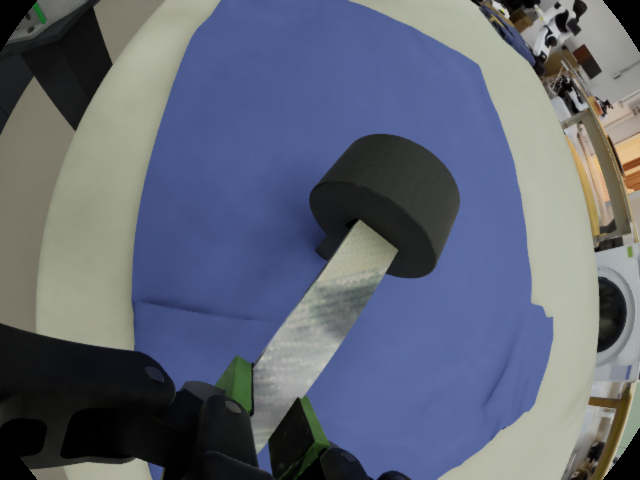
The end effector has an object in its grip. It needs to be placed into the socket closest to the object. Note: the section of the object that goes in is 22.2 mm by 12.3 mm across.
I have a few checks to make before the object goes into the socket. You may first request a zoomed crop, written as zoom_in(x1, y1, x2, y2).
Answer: zoom_in(240, 140, 490, 390)
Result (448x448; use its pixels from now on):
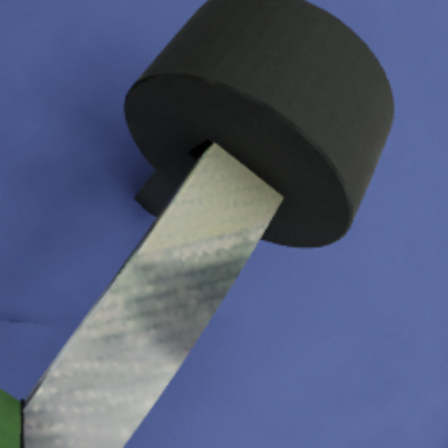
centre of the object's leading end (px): [240, 176]
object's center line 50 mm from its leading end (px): [127, 345]
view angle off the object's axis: 64°
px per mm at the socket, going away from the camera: 1.7
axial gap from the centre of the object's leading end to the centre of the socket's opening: 0.5 mm
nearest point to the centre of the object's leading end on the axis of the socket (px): [229, 175]
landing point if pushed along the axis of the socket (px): [241, 175]
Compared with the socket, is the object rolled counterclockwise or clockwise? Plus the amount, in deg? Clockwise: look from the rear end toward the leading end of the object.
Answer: counterclockwise, 6°
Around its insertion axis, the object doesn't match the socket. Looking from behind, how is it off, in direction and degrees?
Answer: Counter-clockwise by 6°
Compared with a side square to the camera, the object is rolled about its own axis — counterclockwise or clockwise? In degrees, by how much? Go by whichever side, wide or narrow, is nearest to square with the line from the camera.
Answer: clockwise, 12°
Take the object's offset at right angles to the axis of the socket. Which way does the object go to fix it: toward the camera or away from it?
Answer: Away from the camera, 2.8 mm.
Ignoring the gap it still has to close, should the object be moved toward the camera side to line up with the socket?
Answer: No
